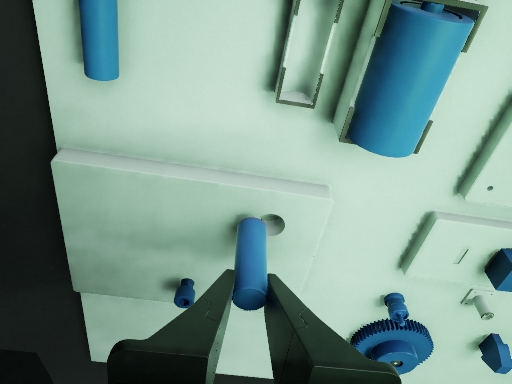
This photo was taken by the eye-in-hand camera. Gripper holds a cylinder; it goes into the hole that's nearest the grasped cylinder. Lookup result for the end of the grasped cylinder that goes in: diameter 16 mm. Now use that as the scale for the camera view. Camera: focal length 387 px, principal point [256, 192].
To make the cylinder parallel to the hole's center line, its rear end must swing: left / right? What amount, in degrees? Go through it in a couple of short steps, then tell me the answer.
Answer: Leading end at [251, 227]
30 mm back along its center line: [250, 268]
If it were straight, that would be at [250, 269]
The difference has a component of 0.2 px right
At about 2.05 px/mm, that's 0.2 / 2.05 = 0.1 mm
Its rear end leans asin(0.1 / 30) = 0° that way
Answer: 0°

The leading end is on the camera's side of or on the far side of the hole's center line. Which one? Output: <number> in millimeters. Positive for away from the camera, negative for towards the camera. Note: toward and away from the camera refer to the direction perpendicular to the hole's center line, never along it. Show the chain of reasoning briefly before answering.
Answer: Leading end at [251, 227], hole at [270, 225]
Gap along the axis ≈ 7.4 mm
Pushed straight in, it lands at [252, 219]
Its miss has a component of 6.4 px towards the camera
Scale that way ≈ 1.33 px/mm
Offset = 6.4 / 1.33 = 4.8 mm
Answer: -4.8

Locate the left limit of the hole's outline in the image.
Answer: [255, 225]

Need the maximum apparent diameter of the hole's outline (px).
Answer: 29

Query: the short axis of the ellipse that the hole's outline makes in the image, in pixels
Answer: 22

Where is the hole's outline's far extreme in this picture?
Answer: [269, 236]

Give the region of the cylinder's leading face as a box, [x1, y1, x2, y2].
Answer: [237, 216, 266, 238]

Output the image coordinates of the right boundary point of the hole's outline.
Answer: [284, 225]

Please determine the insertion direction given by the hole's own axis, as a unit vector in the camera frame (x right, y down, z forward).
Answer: [0.01, -0.60, 0.80]

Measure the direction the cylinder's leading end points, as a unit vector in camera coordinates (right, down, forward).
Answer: [0.01, -0.58, 0.82]
